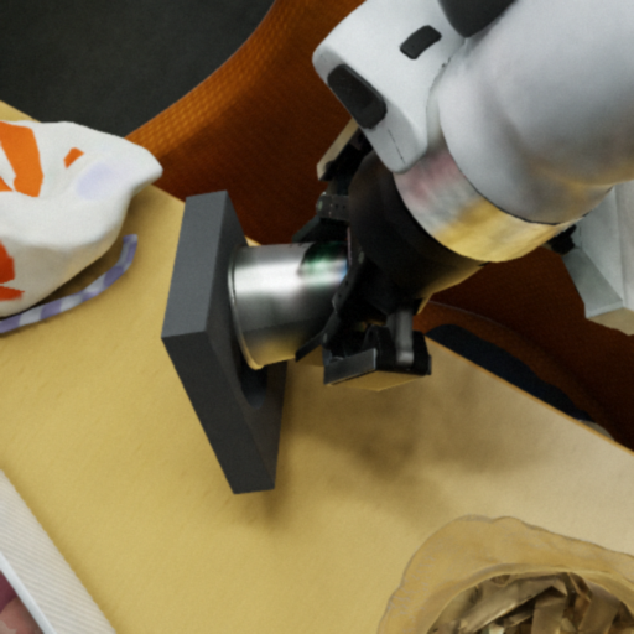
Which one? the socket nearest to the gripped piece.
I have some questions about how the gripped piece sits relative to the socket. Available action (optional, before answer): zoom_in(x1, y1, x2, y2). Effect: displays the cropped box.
zoom_in(120, 130, 510, 520)
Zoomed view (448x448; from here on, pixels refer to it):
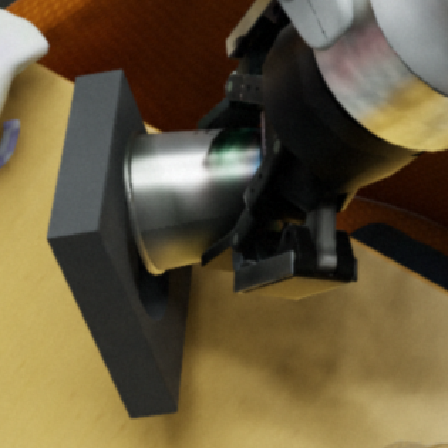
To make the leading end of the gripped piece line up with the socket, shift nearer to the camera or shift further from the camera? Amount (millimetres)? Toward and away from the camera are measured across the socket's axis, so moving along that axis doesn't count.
Hard to tell from this view: probably between 2.0 mm nearer and 9.0 mm further. I'd look again from closer, or from another side.
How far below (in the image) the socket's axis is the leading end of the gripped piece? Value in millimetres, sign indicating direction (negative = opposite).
-20.9
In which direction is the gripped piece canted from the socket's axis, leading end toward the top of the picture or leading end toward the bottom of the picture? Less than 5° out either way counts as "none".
none
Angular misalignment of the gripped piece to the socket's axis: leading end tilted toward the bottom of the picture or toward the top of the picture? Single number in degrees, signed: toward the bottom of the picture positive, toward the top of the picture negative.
0
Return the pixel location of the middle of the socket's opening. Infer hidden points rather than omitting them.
(147, 248)
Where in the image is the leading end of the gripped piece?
(145, 203)
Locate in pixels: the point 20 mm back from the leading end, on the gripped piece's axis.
(186, 196)
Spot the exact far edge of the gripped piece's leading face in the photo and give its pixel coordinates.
(162, 201)
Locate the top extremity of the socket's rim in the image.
(136, 175)
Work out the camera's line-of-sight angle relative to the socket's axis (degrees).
75
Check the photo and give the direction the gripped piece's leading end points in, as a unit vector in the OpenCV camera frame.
[-0.97, 0.15, 0.21]
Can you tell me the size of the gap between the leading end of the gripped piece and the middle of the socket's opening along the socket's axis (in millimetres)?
3.0
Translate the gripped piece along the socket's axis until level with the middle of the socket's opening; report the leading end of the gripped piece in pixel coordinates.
(139, 204)
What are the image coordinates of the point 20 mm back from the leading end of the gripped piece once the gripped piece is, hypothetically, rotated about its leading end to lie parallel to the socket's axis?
(186, 196)
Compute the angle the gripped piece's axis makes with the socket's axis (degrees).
1
